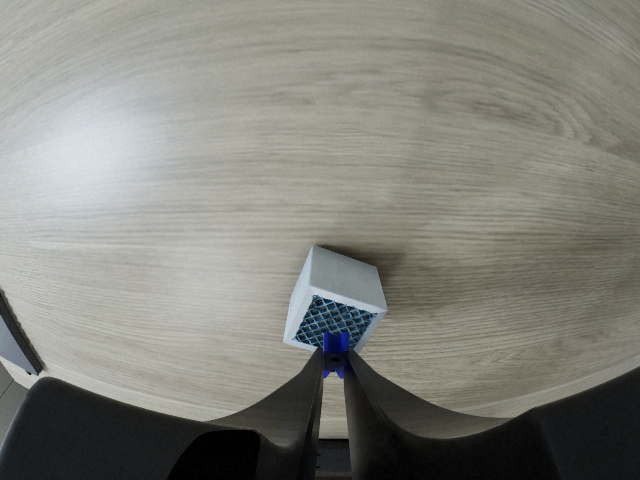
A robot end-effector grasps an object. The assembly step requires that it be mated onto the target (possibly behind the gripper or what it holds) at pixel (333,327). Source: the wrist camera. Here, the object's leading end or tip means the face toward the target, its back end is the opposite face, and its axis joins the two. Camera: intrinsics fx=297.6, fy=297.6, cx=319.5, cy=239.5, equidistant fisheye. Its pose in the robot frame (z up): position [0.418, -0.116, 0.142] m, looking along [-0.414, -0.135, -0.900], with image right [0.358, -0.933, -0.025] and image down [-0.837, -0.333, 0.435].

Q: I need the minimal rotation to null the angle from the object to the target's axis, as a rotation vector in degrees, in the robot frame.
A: [-9, 23, 0]
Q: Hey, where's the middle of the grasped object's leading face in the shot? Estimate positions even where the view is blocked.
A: (333, 349)
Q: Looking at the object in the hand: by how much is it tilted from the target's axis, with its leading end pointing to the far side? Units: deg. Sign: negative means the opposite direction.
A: -24.3
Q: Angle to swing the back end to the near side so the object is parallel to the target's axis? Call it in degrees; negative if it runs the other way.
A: +24.3
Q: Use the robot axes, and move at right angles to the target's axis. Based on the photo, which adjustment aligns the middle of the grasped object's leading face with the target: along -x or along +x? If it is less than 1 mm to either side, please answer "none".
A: none
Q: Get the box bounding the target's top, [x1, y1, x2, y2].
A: [281, 283, 389, 362]
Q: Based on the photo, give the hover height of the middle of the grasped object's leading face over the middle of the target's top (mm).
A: 14.7 mm
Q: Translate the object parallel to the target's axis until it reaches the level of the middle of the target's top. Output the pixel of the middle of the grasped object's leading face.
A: (333, 327)
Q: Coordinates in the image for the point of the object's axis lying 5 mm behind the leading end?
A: (333, 360)
